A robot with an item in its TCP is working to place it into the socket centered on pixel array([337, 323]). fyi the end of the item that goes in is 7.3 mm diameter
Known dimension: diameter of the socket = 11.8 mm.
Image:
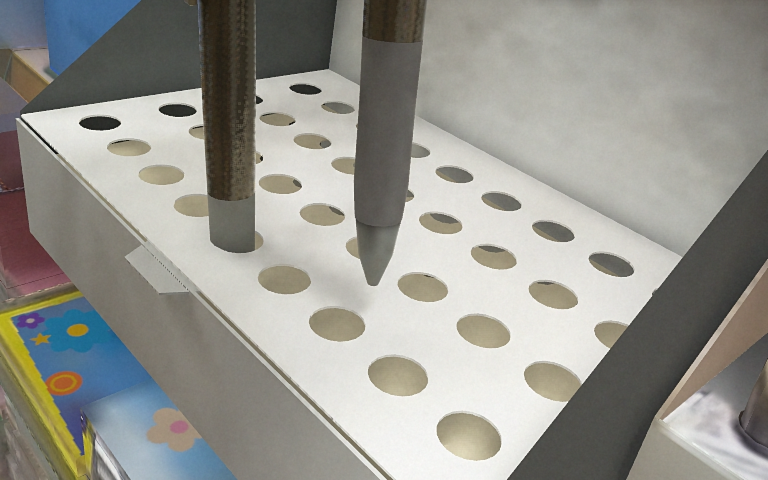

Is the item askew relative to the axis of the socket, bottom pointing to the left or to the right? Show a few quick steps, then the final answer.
Bottom at (372, 283)
50 mm back along its center line: (392, 37)
If it were straight, that would be at (411, 46)
The difference has a component of 19.7 px to the left
At about 5.69 px/mm, that's 19.7 / 5.69 = 3.5 mm
Its rear end leans asin(3.5 / 50) = 4° that way, so its bottom points to the right
Final answer: right

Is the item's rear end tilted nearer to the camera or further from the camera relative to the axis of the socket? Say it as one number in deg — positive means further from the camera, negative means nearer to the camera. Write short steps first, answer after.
If it were straight, the item would be seen about 56° from end-on
It's seen about 62° from end-on
Its rear end leans 62 - 56 = 6° further from the camera, so its bottom points nearer to the camera
Final answer: 6

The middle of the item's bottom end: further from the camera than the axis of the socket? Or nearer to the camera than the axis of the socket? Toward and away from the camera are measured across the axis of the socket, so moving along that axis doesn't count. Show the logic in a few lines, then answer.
Bottom at (372, 283), socket at (337, 323)
Gap along the axis ≈ 8.8 mm
Pushed straight in, it lands at (367, 317)
Its miss has a component of 10.6 px further from the camera
Scale that way ≈ 2.89 px/mm
Offset = 10.6 / 2.89 = 3.7 mm
Final answer: further
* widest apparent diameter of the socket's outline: 57 px
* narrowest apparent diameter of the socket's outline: 35 px
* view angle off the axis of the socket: 52°
